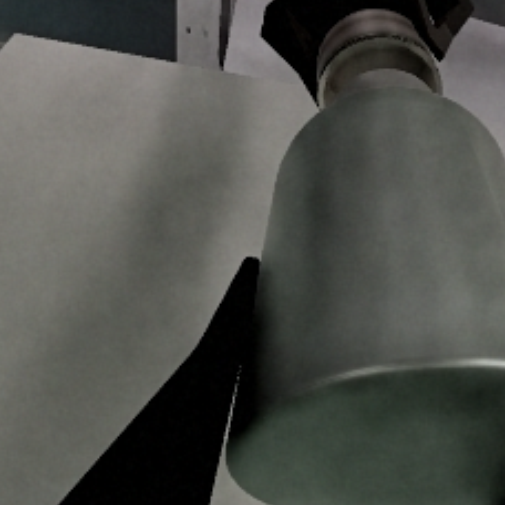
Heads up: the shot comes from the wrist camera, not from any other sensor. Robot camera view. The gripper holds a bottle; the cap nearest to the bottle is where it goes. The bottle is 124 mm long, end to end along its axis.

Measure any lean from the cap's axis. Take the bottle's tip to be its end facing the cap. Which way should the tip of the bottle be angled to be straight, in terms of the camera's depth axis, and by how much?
Toward the camera, 3°

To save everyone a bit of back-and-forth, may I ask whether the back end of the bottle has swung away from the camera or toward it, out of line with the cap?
Toward

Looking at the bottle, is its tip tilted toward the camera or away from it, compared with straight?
away

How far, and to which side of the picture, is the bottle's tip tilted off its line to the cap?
3° to the right
